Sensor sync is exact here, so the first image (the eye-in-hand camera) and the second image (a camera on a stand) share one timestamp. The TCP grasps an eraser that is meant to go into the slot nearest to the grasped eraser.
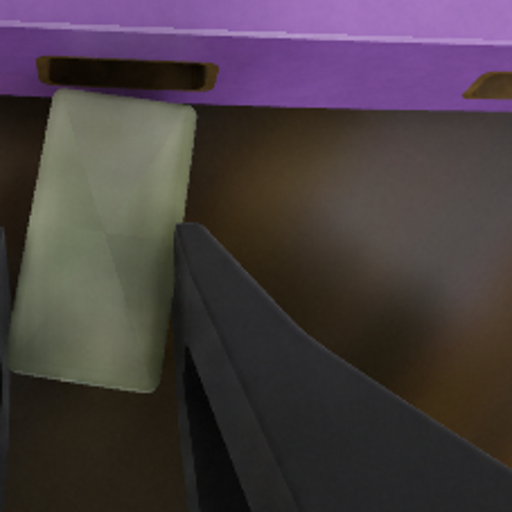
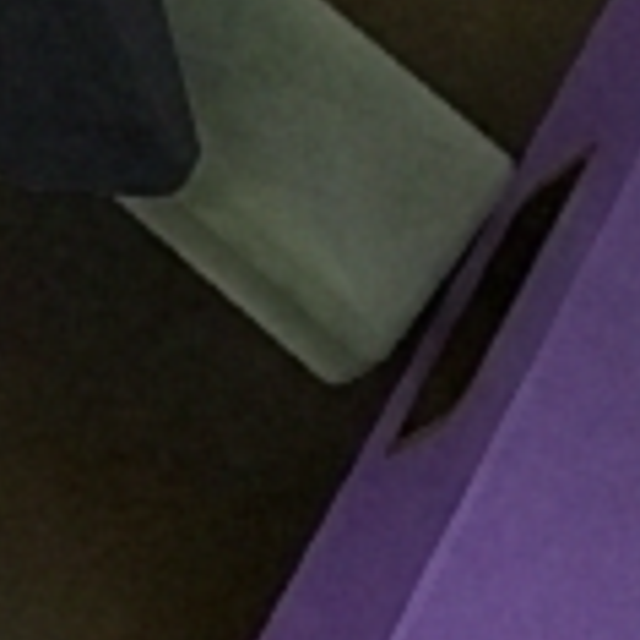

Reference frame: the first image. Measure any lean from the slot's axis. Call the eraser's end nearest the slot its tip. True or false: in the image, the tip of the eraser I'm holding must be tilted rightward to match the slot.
False
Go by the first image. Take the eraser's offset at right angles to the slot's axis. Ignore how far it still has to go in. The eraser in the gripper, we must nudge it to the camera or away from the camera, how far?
To the camera, 2 mm.
